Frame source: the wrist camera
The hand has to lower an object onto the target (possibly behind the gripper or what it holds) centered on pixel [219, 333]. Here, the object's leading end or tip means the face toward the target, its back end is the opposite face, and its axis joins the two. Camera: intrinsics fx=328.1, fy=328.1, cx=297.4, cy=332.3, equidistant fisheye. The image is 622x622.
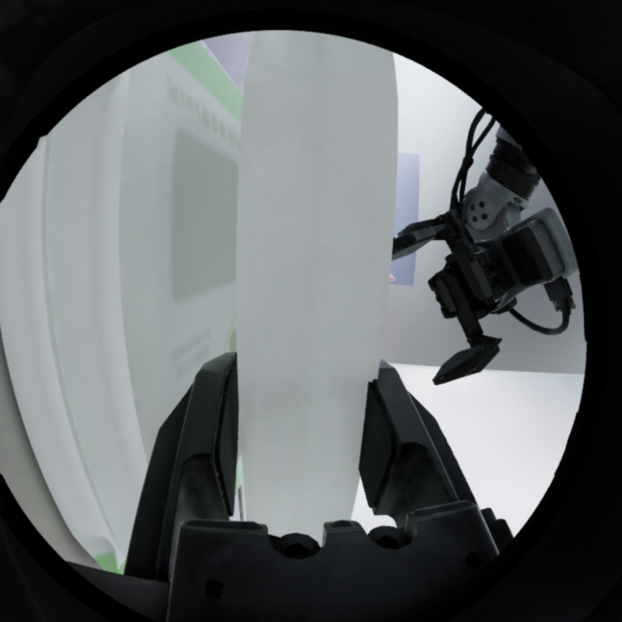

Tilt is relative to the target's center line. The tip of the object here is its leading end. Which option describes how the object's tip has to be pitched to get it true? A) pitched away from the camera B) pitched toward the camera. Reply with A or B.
A
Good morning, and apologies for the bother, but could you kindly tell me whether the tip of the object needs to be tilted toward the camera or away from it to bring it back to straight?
Away
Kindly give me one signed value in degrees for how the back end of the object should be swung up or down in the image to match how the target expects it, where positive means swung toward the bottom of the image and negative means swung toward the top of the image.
+4°
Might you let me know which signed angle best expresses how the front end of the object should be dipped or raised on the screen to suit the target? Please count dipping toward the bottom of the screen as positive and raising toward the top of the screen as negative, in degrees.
-4°
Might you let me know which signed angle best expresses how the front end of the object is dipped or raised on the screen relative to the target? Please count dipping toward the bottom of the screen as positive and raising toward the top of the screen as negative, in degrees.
+4°
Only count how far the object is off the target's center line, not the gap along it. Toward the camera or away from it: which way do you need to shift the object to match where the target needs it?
Away
